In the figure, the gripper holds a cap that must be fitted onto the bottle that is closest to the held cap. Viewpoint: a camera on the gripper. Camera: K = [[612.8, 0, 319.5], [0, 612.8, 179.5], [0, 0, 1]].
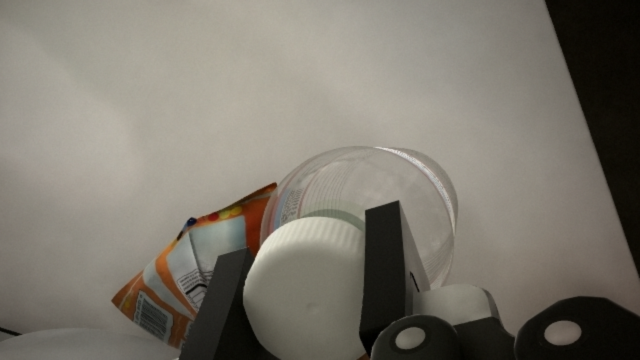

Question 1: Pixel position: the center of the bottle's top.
(329, 262)
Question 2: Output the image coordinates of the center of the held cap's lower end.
(320, 281)
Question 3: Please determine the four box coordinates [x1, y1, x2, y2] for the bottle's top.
[277, 209, 382, 315]
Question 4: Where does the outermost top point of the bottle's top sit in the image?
(329, 208)
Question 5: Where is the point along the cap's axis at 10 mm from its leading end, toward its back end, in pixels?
(313, 305)
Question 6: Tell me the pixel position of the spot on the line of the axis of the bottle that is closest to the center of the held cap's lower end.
(289, 293)
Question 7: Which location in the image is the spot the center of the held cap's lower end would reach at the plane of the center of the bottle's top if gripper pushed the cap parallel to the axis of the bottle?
(353, 252)
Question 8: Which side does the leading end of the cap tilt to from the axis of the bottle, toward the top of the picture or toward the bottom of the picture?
up
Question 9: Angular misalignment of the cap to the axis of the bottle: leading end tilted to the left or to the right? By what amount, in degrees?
5° left
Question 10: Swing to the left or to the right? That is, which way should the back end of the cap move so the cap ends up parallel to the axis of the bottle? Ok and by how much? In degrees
5° left
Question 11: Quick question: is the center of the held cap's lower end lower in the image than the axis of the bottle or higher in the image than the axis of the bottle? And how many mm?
2.9 mm higher
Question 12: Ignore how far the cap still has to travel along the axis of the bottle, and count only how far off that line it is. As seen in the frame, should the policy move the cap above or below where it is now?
Below
